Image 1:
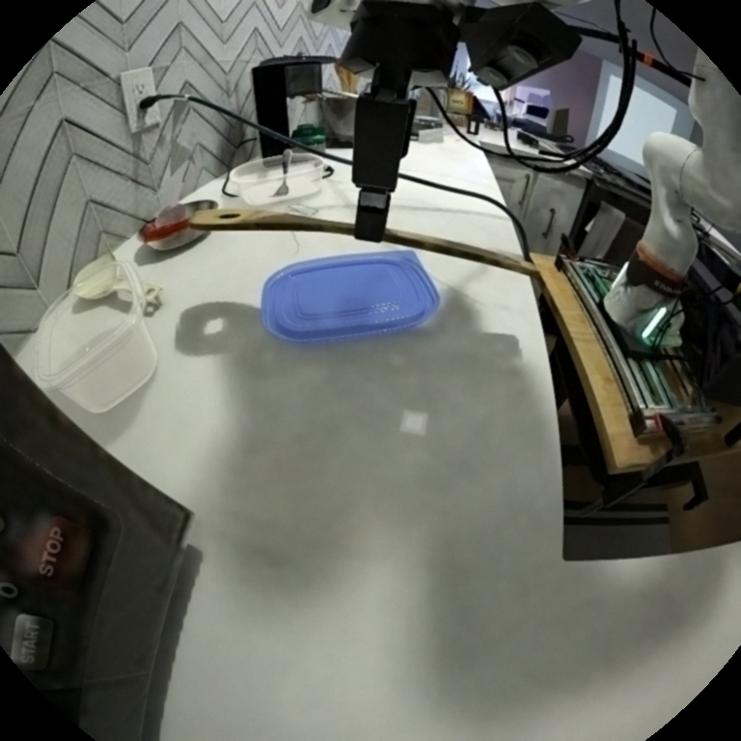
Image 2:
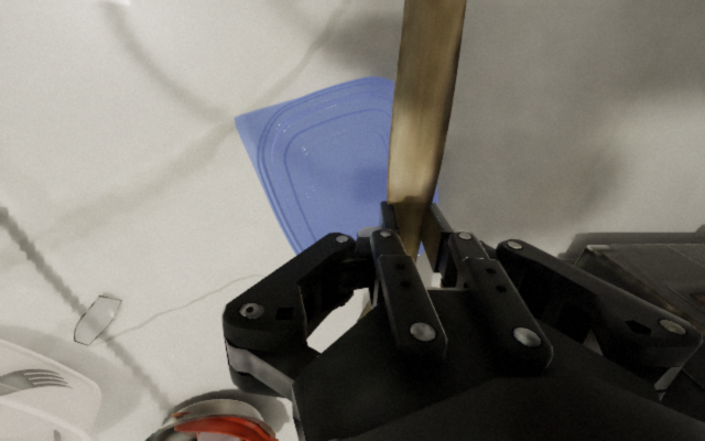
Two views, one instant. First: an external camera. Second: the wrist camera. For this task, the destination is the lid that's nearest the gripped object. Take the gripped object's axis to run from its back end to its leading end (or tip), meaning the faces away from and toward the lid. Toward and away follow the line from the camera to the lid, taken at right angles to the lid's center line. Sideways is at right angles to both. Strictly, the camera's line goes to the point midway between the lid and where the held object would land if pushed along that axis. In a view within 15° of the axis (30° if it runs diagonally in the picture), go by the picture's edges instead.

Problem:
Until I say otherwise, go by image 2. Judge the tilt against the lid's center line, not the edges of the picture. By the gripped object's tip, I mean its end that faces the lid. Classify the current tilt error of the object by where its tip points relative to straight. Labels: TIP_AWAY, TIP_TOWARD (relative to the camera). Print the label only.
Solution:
TIP_AWAY
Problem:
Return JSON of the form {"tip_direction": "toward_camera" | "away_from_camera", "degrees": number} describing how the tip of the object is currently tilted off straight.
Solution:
{"tip_direction": "away_from_camera", "degrees": 12}
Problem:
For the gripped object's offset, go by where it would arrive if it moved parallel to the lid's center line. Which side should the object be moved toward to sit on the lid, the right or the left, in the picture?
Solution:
left
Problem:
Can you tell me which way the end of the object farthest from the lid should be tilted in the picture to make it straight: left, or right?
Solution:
Right
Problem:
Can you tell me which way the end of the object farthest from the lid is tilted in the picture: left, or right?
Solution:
Left
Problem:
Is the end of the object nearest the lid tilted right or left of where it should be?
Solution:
right
